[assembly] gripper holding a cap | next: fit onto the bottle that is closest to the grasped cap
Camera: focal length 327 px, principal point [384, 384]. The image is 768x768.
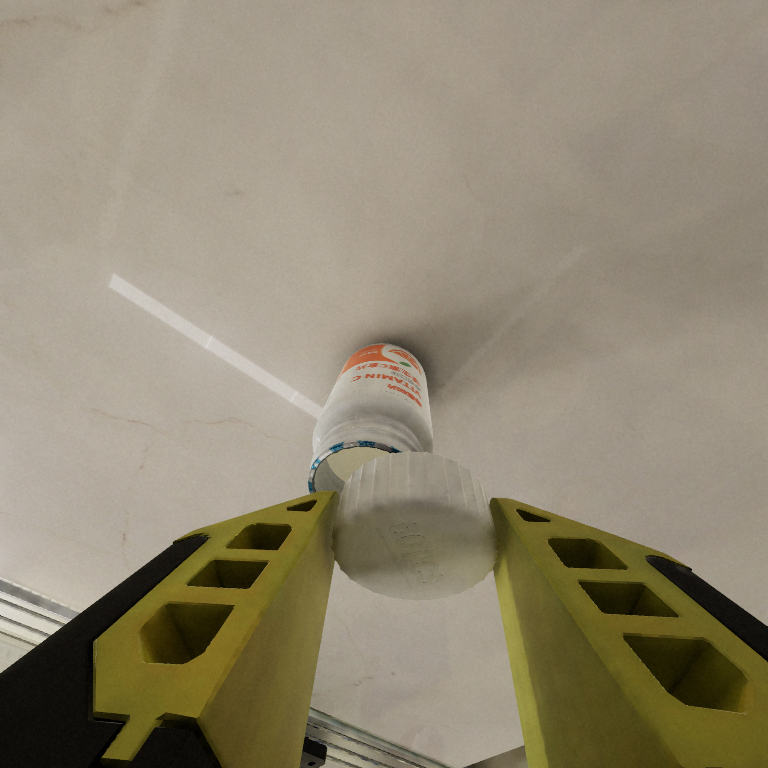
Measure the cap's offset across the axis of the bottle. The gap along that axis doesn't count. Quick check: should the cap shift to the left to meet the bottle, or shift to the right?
It should shift to the left.
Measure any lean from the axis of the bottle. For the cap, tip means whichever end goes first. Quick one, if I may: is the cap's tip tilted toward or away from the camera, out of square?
Toward
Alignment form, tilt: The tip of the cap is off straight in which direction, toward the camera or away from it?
The tip is off straight by 3° toward the camera.
